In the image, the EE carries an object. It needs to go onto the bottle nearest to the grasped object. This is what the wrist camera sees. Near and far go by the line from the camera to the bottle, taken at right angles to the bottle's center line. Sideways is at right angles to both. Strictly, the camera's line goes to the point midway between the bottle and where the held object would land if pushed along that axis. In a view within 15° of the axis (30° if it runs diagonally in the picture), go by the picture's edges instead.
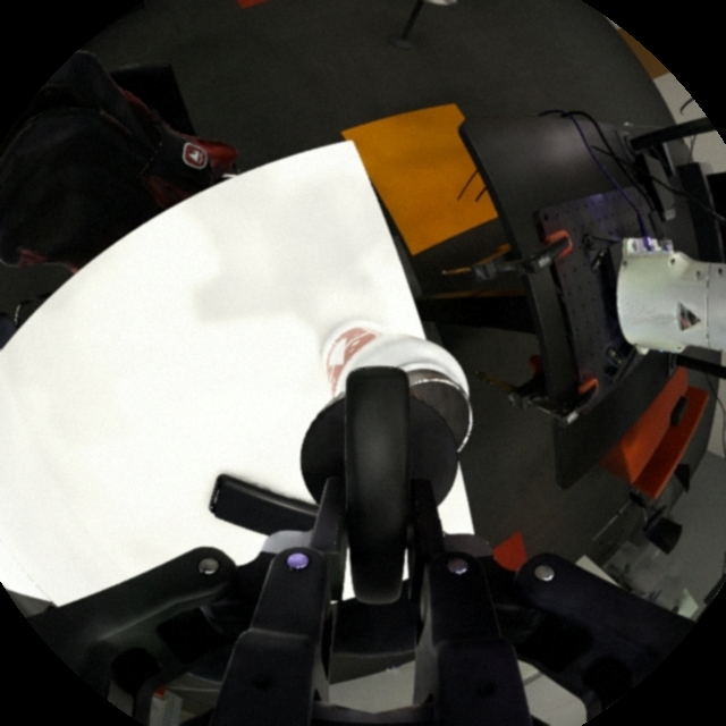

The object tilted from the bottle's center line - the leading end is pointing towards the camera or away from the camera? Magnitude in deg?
away, 12°

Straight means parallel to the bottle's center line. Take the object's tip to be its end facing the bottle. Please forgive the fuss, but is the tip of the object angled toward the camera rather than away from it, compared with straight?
No

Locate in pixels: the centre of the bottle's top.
(428, 429)

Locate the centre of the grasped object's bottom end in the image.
(379, 448)

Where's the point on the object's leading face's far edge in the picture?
(413, 496)

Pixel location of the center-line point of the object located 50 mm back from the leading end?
(378, 506)

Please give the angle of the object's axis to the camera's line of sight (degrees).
24°

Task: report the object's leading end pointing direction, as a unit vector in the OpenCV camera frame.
[0.06, -0.12, 0.99]

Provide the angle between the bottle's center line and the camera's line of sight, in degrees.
34°

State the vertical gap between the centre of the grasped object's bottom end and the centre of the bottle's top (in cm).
1.01 cm

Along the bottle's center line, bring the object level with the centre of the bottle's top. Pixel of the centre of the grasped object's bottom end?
(375, 439)
